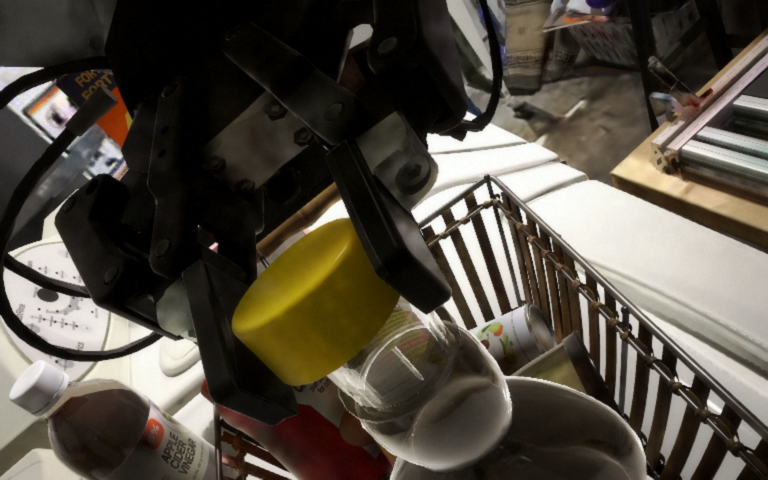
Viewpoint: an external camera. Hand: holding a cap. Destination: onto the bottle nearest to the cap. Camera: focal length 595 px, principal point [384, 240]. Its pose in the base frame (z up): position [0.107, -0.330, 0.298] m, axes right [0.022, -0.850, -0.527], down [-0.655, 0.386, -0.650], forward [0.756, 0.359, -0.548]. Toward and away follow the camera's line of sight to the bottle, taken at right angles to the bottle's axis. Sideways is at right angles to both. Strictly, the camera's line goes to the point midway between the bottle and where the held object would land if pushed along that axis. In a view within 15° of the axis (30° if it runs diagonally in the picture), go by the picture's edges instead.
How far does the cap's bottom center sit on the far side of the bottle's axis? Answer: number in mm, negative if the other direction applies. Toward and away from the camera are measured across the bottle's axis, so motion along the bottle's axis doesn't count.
-6

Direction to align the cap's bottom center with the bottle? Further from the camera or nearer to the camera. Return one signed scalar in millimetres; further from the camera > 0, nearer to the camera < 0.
+6

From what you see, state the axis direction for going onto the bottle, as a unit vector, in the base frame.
[0.00, 0.00, -1.00]

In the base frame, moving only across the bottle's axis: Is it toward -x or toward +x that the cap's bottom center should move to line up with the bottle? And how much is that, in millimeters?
7 mm +x

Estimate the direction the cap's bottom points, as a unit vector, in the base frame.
[-0.20, -0.12, -0.97]

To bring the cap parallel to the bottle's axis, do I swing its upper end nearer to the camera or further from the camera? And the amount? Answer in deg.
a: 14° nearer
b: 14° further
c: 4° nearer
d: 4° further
a

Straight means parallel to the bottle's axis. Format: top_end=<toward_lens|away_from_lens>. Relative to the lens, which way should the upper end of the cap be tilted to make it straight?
top_end=toward_lens

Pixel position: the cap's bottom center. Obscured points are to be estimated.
[340, 322]

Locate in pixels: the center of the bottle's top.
[362, 321]

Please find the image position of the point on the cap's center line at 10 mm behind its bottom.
[310, 290]

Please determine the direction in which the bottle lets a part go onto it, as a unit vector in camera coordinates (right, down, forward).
[0.53, 0.65, 0.55]

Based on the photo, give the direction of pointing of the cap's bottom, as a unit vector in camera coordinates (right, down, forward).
[0.61, 0.72, 0.33]

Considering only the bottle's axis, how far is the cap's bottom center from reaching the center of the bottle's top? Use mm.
9 mm

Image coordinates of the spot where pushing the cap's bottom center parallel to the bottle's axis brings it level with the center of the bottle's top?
[362, 345]
